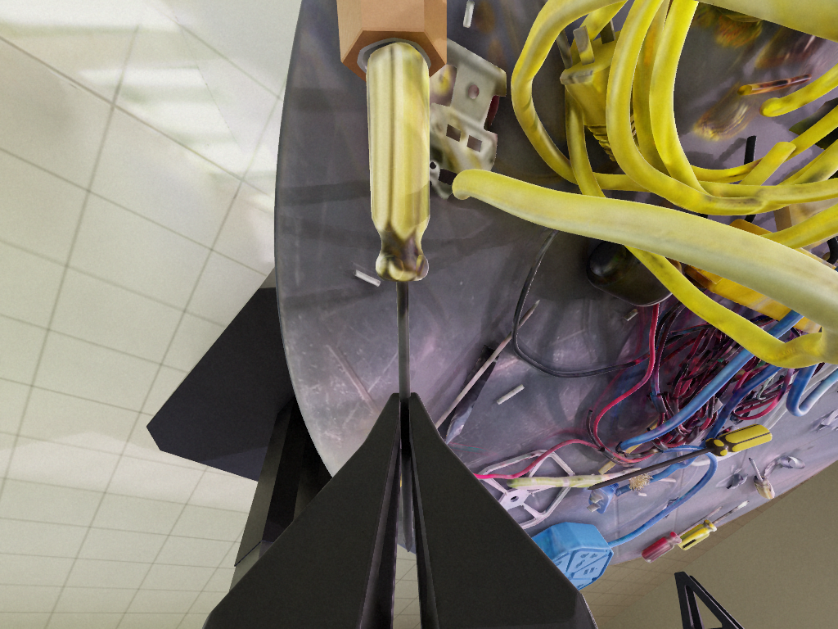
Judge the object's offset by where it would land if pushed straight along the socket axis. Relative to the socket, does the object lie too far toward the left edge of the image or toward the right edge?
It lies too far toward the right edge.
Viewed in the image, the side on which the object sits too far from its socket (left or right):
Right
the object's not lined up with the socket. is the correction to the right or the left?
to the left
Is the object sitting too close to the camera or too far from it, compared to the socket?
Too close
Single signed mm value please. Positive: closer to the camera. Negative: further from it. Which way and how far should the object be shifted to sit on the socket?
-5
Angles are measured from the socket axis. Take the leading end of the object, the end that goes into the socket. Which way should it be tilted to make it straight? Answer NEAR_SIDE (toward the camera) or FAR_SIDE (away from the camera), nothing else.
NEAR_SIDE
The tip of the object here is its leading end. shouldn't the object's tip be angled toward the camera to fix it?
yes
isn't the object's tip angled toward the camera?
no
